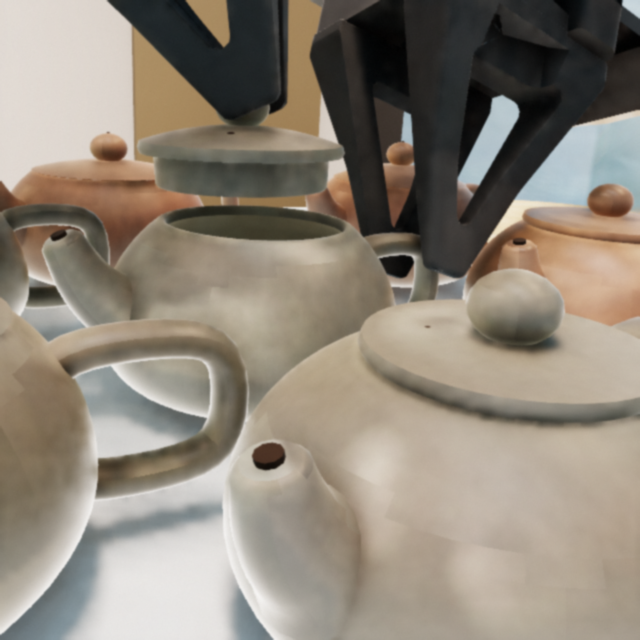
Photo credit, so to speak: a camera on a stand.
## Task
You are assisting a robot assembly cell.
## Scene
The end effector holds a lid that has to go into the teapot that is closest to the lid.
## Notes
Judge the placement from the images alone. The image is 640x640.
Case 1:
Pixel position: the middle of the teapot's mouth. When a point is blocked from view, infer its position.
[256, 222]
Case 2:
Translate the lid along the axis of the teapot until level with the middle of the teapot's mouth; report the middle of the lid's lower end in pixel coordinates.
[241, 220]
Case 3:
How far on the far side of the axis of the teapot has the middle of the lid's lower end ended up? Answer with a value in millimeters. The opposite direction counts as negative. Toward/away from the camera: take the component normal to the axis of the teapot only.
1.0
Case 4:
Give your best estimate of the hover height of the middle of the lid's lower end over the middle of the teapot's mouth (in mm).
8.9
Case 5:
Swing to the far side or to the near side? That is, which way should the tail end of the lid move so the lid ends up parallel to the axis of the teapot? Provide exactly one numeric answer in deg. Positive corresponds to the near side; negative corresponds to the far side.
1
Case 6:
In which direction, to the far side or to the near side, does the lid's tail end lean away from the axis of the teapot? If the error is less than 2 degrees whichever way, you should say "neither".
neither
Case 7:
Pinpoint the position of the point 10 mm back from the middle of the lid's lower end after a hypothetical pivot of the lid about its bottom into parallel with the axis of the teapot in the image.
[243, 146]
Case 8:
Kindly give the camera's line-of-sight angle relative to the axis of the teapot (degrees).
80
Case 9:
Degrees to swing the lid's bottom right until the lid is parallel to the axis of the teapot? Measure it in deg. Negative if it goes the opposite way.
-1
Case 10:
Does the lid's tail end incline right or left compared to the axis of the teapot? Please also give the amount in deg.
1 degree left
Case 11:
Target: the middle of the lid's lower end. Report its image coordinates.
[242, 186]
